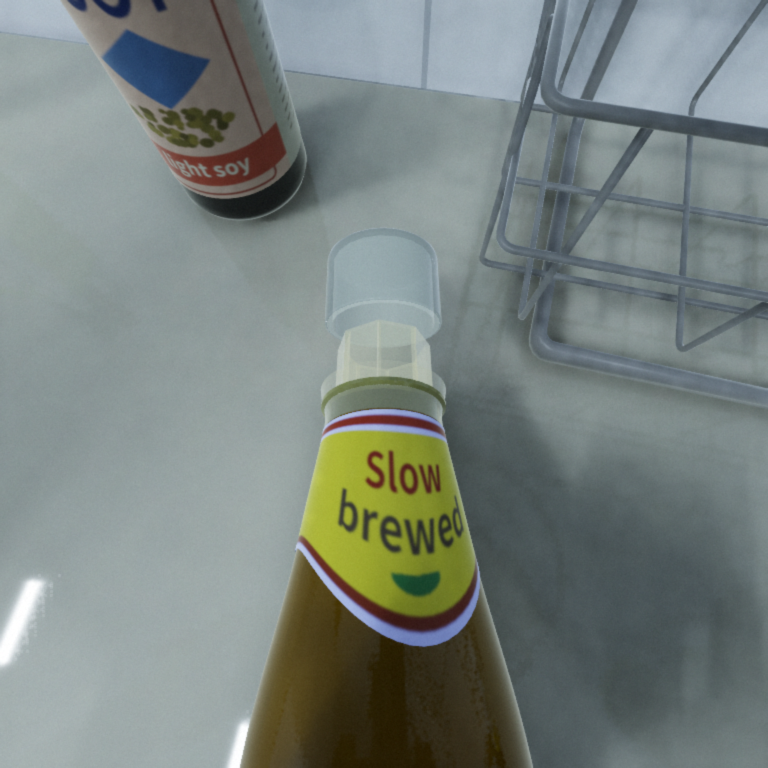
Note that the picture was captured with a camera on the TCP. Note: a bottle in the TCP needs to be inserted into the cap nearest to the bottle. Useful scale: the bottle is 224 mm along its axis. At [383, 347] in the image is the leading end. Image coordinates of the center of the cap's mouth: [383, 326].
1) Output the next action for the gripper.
Swing the bottle's tail end 13° farther from the camera, pivoting on its leading end. Shift the bottle 6.8 mm closer to the camera. Then push it straight in.

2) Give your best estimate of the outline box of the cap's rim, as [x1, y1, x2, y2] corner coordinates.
[333, 302, 434, 345]

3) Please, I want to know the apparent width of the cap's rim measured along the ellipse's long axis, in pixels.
101

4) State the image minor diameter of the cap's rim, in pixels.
43

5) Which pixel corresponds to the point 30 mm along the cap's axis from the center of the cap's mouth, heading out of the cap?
[384, 434]

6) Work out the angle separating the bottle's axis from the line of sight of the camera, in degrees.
56

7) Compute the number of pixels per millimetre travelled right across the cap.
3.6

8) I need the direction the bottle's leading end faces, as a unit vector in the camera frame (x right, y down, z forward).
[-0.01, -0.87, 0.49]

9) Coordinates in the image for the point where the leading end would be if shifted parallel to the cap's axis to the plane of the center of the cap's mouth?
[383, 336]

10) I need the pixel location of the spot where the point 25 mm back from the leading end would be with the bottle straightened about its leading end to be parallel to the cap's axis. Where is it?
[384, 434]
